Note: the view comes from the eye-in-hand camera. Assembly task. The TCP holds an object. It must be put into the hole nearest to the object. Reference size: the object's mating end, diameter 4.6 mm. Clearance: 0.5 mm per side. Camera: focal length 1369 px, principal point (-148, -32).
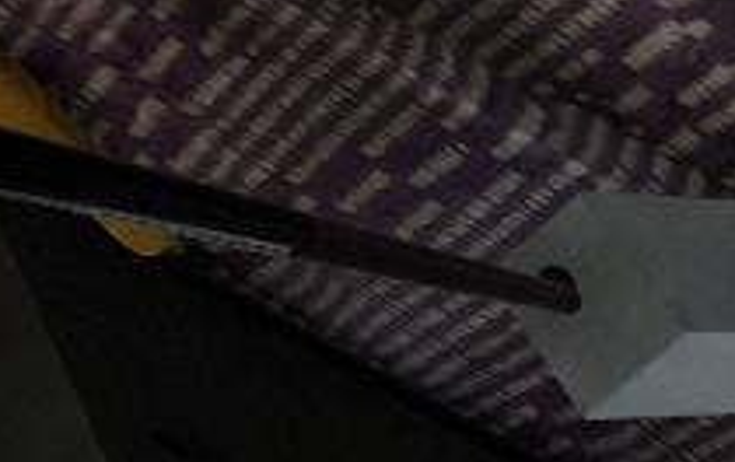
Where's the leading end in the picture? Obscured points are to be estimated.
(573, 302)
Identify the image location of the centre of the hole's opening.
(555, 289)
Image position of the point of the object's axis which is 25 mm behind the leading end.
(451, 272)
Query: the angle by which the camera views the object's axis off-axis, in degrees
29 deg
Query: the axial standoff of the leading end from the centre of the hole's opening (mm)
4 mm
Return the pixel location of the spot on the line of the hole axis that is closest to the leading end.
(531, 289)
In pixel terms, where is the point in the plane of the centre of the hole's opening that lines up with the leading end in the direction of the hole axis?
(598, 302)
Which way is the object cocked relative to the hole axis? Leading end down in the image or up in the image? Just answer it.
down
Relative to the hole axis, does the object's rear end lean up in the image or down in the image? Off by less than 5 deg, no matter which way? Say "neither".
up
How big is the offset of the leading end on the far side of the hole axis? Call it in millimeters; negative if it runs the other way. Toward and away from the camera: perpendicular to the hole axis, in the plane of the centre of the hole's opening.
-6
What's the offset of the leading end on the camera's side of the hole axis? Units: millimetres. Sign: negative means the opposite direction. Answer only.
6
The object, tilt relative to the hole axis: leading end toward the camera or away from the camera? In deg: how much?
away, 10 deg
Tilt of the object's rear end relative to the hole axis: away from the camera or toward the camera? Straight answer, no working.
toward
